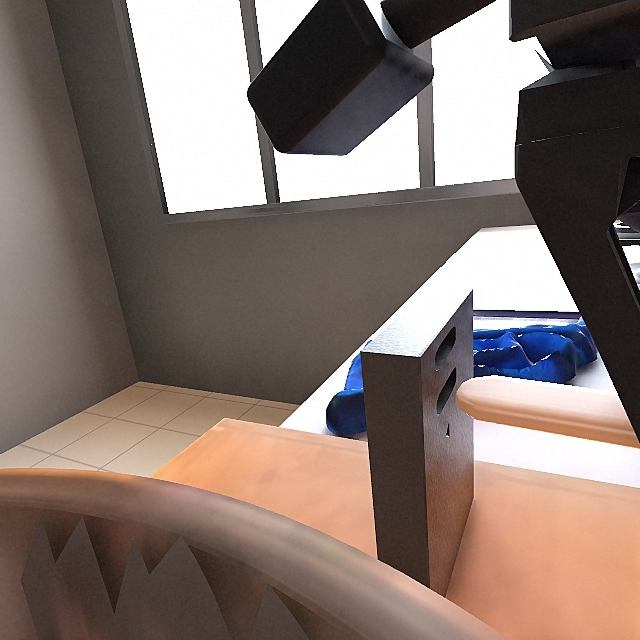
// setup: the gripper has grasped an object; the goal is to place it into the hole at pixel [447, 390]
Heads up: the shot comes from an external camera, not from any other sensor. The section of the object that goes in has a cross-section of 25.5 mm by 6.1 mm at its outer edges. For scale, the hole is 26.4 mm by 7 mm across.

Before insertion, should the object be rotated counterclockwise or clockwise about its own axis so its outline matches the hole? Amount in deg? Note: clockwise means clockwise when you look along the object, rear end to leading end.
2° counterclockwise
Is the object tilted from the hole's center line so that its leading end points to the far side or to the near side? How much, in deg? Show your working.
If it were straight, the object would be seen about 80° from end-on
It's seen about 76° from end-on
Its rear end leans 80 - 76 = 4° to the near side, so its leading end points to the far side
=> 4° to the far side
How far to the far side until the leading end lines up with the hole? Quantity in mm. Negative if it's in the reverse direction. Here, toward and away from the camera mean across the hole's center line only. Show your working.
Leading end at (459, 392), hole at (447, 390)
Gap along the axis ≈ 2.8 mm
Pushed straight in, it lands at (450, 391)
Its miss has a component of 3.7 px to the far side
Scale that way ≈ 0.67 px/mm
Offset = 3.7 / 0.67 = 5.5 mm
=> -5.5
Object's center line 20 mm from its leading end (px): (528, 401)
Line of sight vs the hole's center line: 78°
